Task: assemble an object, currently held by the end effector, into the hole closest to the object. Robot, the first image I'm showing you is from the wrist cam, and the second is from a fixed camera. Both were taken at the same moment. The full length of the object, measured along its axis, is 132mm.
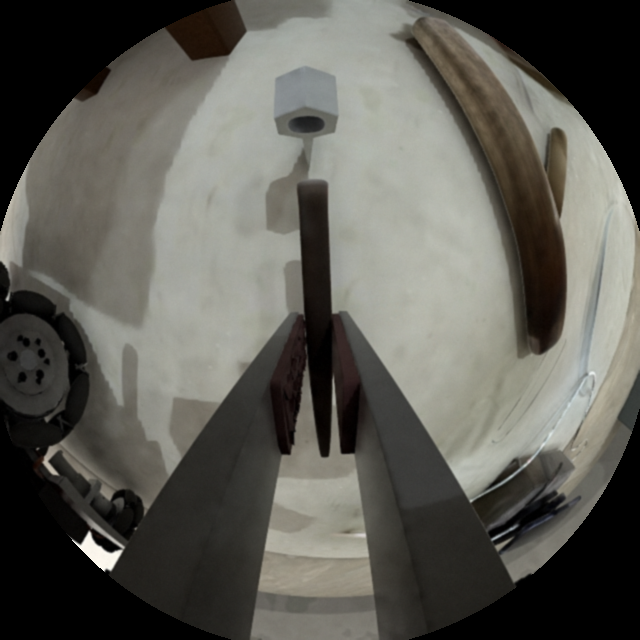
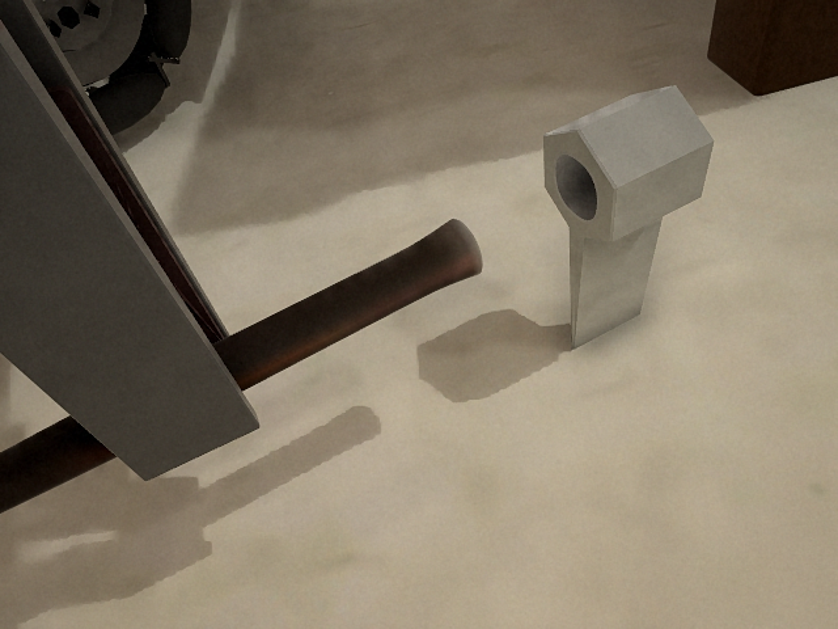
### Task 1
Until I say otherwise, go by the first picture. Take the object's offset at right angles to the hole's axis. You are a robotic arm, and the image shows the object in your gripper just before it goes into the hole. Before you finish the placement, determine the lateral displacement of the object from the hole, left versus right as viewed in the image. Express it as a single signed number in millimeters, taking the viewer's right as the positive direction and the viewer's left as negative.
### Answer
+1.6 mm
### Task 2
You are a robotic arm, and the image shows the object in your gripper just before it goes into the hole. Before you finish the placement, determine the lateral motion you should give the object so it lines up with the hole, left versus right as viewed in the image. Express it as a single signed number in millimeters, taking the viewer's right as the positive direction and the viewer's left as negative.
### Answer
-1.6 mm
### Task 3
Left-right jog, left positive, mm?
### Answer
1.6 mm
